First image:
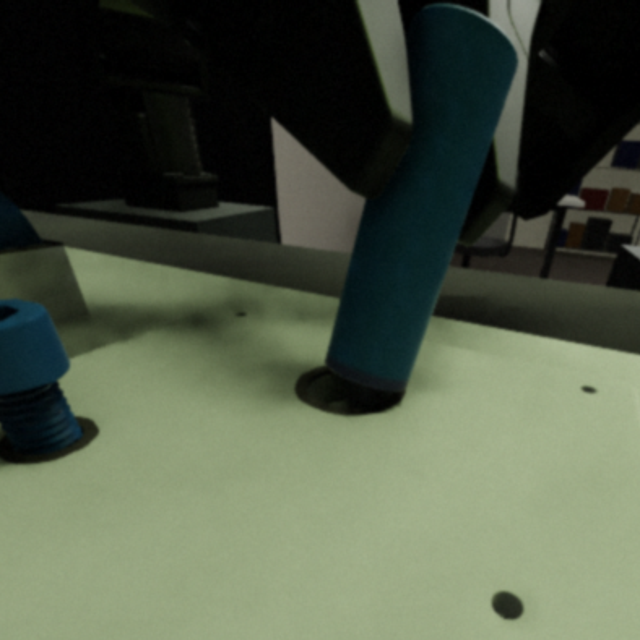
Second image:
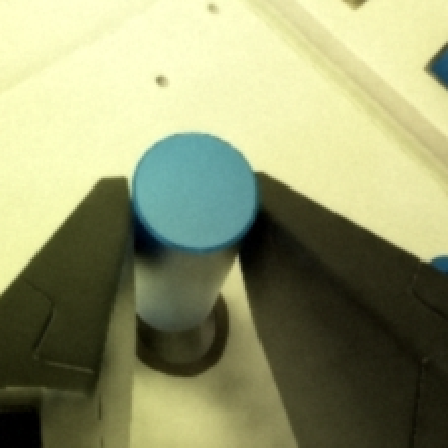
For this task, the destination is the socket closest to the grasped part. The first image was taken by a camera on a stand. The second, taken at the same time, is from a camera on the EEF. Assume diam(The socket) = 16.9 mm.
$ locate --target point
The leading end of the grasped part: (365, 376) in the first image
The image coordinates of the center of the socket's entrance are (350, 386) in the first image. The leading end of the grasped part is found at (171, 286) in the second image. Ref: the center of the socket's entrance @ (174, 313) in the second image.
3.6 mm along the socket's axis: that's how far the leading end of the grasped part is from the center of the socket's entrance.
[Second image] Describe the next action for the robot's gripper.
Swing the grasped part's tail end 18° right and 6° up in the image, pivoting on its leading end. Move the grasped part 2 mm right and 4 mm down in the image. Then push it straight in.
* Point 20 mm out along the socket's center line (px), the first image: (351, 278)
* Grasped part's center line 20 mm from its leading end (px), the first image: (399, 263)
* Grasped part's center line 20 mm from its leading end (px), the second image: (179, 255)
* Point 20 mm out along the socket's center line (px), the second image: (220, 275)
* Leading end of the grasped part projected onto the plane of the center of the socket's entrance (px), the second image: (164, 293)
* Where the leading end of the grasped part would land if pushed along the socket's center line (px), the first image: (365, 393)
